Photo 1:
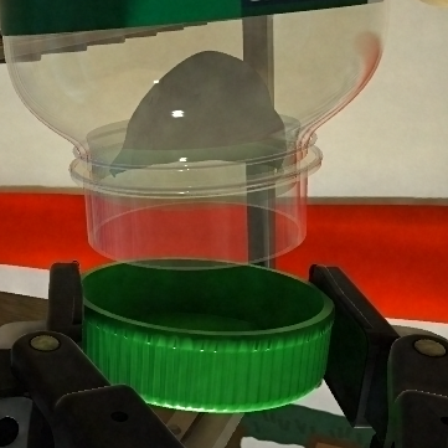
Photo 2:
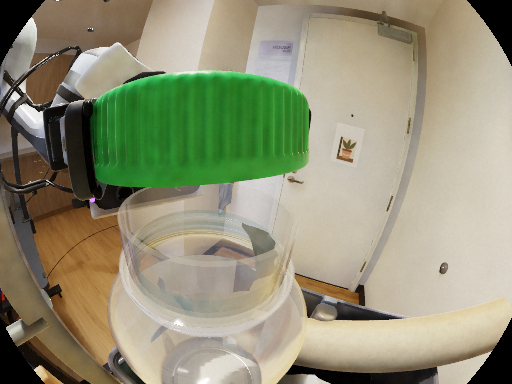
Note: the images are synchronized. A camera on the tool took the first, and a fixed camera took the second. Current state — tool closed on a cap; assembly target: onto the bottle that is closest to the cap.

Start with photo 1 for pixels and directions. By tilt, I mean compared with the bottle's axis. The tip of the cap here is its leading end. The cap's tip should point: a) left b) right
a
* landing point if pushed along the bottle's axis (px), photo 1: (196, 241)
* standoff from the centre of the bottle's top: 11.9 mm
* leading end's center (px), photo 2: (201, 158)
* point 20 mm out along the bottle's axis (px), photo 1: (197, 308)
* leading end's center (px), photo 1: (198, 289)
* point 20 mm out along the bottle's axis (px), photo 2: (216, 132)
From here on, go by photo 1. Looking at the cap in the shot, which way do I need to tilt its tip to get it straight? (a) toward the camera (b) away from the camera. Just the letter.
a
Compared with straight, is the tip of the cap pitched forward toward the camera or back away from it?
The tip is pitched back away from the camera.
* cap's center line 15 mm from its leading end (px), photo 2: (199, 106)
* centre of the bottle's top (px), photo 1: (193, 231)
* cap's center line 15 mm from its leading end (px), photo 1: (194, 350)
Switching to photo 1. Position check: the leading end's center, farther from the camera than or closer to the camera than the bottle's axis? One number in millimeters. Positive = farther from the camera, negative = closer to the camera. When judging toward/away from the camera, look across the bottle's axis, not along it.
-6.7
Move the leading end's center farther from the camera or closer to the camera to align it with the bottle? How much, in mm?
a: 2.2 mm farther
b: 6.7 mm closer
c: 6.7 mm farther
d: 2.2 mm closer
c
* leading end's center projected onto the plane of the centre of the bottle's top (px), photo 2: (198, 196)
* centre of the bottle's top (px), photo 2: (208, 205)
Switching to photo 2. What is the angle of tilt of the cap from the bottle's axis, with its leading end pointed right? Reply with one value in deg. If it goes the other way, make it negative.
+8
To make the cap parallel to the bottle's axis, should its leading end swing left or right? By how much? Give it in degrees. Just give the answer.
left, 8°
